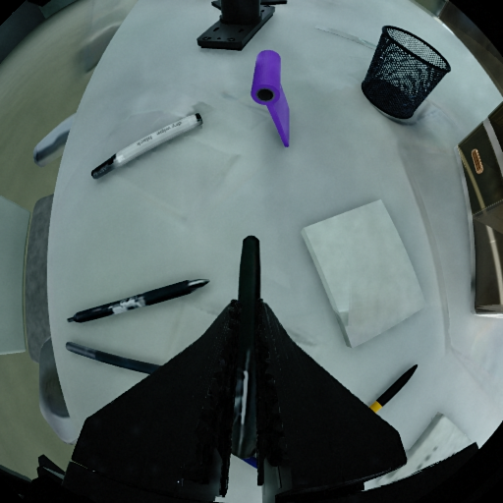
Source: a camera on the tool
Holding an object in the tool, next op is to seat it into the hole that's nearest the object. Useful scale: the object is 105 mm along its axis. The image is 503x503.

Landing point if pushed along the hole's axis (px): [264, 91]
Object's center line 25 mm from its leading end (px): [249, 287]
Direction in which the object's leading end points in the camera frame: [0.02, -0.93, 0.37]
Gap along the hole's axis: 108.3 mm
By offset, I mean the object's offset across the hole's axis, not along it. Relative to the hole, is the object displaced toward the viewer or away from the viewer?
Toward the viewer
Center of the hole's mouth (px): [265, 95]
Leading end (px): [251, 236]
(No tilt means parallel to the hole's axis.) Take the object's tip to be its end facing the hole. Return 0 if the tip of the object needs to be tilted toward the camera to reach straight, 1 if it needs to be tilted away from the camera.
0
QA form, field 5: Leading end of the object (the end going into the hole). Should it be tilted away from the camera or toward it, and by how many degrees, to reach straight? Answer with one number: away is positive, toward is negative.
-9°
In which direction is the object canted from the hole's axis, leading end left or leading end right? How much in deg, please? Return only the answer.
3 degrees left
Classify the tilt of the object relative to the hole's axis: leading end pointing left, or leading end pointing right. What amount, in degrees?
3 degrees left
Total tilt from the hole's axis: 10 degrees
